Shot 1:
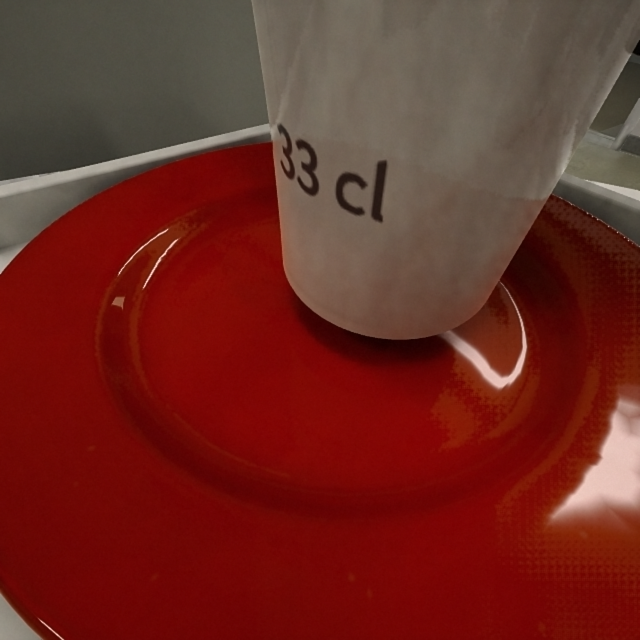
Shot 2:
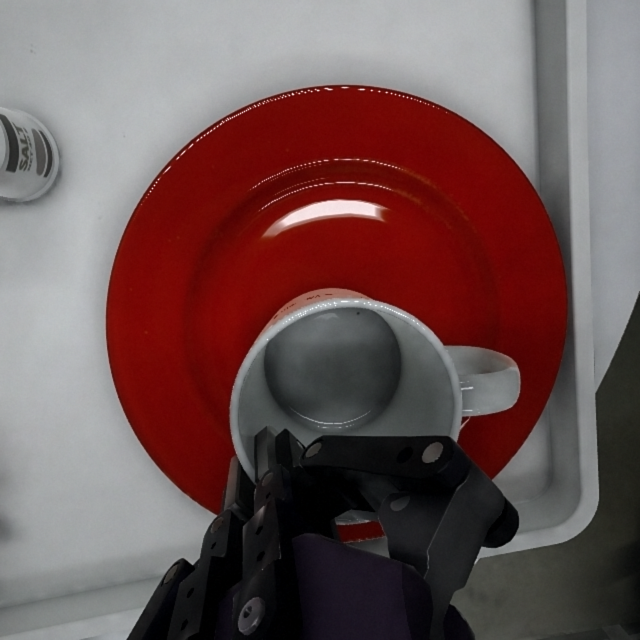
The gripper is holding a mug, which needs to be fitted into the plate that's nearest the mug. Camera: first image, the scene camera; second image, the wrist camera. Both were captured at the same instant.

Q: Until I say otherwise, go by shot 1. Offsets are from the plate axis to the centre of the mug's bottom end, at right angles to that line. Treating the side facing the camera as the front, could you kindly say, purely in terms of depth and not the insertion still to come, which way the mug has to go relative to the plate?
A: Toward the back
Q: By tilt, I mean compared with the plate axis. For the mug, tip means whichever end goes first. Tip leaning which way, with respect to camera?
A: Away from the camera.
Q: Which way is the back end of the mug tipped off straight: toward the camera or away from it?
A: The back end is tipped toward the camera.
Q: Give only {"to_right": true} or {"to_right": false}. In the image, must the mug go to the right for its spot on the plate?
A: {"to_right": false}
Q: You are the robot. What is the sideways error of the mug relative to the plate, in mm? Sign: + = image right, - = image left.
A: +24.8 mm
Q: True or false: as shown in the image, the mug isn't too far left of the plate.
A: True
